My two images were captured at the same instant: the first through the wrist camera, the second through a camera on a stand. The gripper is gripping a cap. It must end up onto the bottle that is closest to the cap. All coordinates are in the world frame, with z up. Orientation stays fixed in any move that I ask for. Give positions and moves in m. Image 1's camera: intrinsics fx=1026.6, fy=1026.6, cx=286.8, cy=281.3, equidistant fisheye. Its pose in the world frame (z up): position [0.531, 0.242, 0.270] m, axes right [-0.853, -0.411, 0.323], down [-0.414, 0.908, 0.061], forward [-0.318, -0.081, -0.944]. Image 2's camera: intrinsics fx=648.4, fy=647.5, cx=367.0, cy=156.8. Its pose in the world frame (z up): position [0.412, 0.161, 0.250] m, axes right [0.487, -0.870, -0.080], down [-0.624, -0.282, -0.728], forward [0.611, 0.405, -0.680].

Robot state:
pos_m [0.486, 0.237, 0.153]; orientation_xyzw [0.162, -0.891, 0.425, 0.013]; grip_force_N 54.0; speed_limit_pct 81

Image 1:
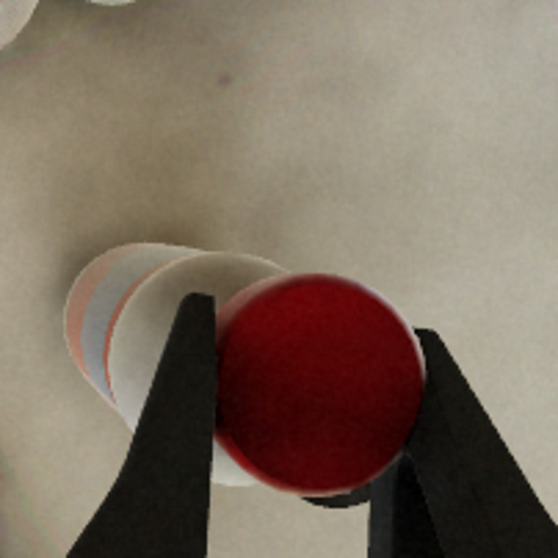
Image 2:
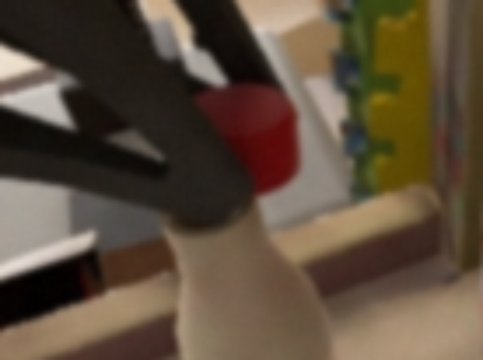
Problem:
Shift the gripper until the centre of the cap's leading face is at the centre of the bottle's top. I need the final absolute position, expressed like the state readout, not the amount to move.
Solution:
[0.476, 0.240, 0.150]
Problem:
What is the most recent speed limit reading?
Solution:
81%
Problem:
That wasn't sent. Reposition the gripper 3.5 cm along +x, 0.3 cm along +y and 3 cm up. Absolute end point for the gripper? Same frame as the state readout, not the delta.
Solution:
[0.521, 0.240, 0.183]
